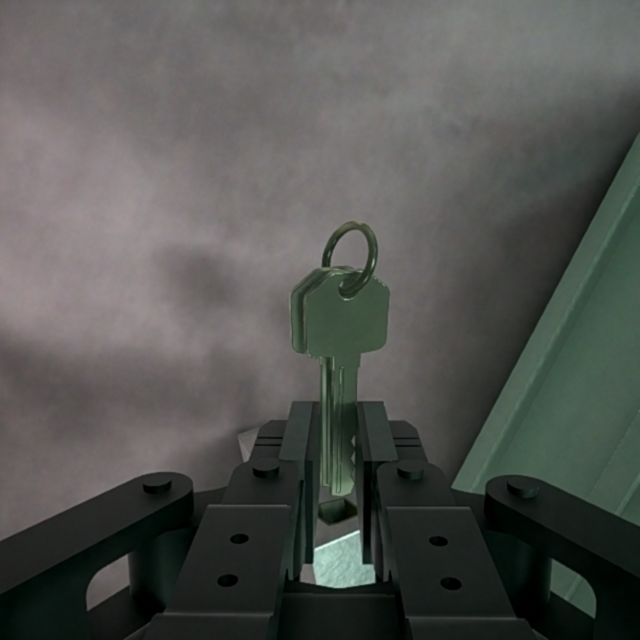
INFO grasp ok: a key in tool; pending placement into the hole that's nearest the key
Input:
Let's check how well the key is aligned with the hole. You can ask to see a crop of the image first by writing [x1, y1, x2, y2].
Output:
[230, 380, 430, 580]
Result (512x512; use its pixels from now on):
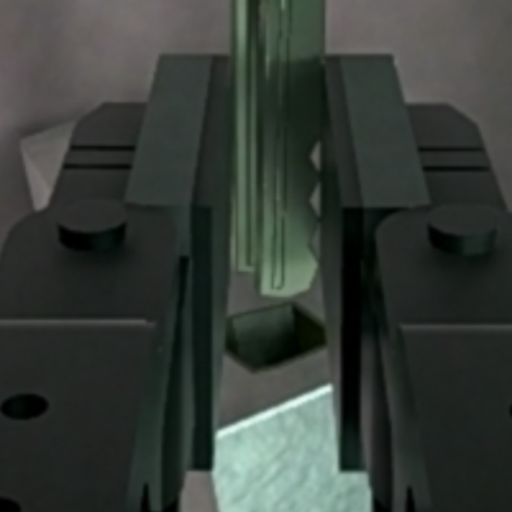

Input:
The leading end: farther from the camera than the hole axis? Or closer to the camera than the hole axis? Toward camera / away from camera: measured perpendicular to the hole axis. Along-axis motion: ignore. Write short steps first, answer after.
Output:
Leading end at (271, 282), hole at (270, 334)
Gap along the axis ≈ 8.2 mm
Pushed straight in, it lands at (282, 348)
Its miss has a component of 15.4 px closer to the camera
Scale that way ≈ 6.26 px/mm
Offset = 15.4 / 6.26 = 2.5 mm
So: closer

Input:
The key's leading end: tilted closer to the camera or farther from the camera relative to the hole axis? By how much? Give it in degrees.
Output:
farther, 1 deg

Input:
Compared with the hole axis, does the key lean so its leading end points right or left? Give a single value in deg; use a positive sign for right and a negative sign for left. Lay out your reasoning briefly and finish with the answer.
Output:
Leading end at (271, 282)
30 mm back along its center line: (275, 20)
If it were straight, that would be at (227, 21)
The difference has a component of 47.2 px right
At about 10.62 px/mm, that's 47.2 / 10.62 = 4.4 mm
Its rear end leans asin(4.4 / 30) = 8° that way, so its leading end points left
So: -8

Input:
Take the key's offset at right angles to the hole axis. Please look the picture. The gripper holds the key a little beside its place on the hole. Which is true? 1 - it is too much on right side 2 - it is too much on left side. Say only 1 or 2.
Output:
1

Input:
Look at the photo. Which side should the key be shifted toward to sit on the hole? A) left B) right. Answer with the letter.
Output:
A
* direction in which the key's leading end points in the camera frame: [0.00, 0.92, 0.38]
